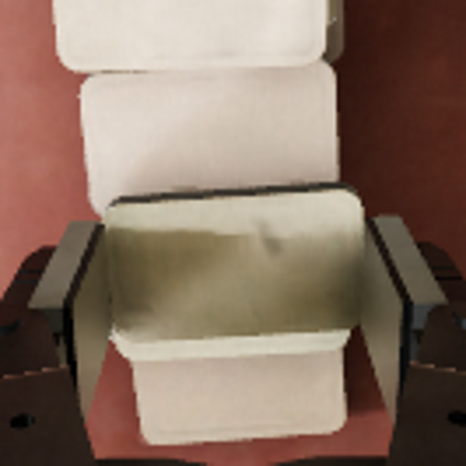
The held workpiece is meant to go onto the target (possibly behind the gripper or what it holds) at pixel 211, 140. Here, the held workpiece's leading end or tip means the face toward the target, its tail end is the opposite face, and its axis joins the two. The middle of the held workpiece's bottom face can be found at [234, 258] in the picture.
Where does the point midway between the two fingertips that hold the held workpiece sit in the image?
[235, 275]
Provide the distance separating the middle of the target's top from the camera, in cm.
15.6 cm
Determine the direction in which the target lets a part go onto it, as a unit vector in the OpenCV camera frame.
[0.02, -0.29, 0.96]
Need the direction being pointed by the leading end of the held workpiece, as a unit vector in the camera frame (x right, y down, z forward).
[0.02, -0.31, 0.95]
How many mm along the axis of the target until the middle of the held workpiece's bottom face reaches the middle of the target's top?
5.3 mm
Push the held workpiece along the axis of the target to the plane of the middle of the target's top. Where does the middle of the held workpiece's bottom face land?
[234, 247]
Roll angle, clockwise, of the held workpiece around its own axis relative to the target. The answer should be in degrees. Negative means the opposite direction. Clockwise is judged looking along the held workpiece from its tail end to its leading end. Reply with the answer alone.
0.0
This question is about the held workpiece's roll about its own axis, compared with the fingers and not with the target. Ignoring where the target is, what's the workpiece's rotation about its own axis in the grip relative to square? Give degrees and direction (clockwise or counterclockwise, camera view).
3.1° counterclockwise
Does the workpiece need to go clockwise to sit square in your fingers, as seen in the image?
Yes
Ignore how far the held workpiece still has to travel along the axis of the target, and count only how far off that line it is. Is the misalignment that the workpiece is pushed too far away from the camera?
Yes
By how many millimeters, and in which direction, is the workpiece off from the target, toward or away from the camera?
21.8 mm away from the camera
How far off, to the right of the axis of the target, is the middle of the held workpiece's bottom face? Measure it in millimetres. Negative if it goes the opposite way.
4.7
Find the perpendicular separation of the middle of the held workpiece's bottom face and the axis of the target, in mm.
22.3 mm
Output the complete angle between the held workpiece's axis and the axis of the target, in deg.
1.1°
